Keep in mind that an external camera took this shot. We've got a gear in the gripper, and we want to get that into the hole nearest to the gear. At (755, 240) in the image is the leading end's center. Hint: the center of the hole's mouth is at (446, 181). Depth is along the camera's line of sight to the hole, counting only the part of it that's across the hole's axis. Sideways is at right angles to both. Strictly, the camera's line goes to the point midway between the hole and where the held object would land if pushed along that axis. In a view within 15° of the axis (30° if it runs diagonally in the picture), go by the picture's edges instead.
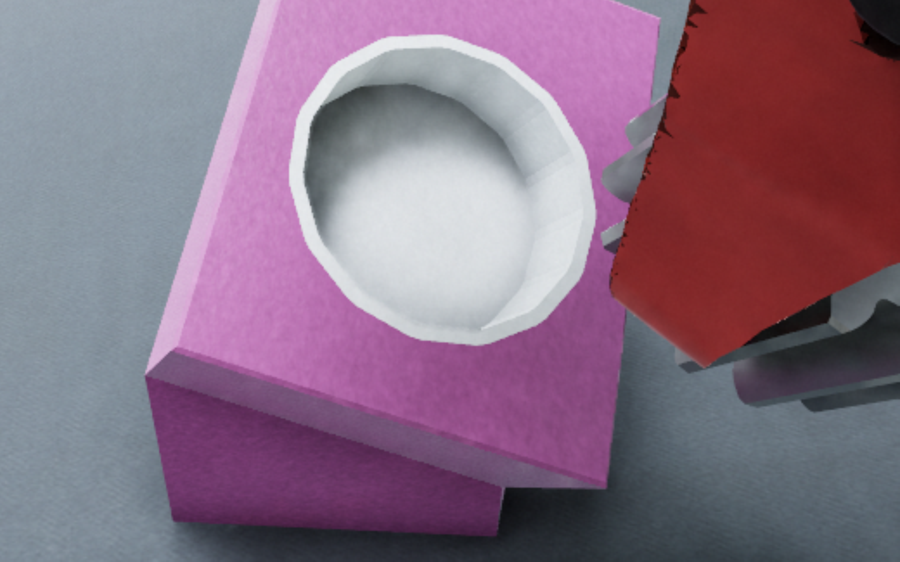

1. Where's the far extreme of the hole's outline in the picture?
(560, 129)
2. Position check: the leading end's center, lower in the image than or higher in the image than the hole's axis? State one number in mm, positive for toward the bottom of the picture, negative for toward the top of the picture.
25.8
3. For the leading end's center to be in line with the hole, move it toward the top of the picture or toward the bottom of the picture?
Up
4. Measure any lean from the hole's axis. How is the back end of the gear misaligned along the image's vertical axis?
Tilted up
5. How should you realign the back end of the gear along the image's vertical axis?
Tilt it down
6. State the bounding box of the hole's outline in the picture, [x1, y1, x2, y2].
[304, 47, 581, 328]
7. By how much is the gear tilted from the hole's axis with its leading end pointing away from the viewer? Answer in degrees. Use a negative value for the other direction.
1
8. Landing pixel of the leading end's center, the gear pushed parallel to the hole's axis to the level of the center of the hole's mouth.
(624, 284)
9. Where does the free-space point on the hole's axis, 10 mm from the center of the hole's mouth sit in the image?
(474, 160)
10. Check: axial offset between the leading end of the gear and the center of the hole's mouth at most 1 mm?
No
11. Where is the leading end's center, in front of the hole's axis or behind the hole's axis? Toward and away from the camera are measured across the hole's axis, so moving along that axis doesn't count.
Behind
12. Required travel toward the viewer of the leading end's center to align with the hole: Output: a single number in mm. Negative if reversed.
18.7
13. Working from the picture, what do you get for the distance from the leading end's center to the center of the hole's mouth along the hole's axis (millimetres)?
28.4 mm
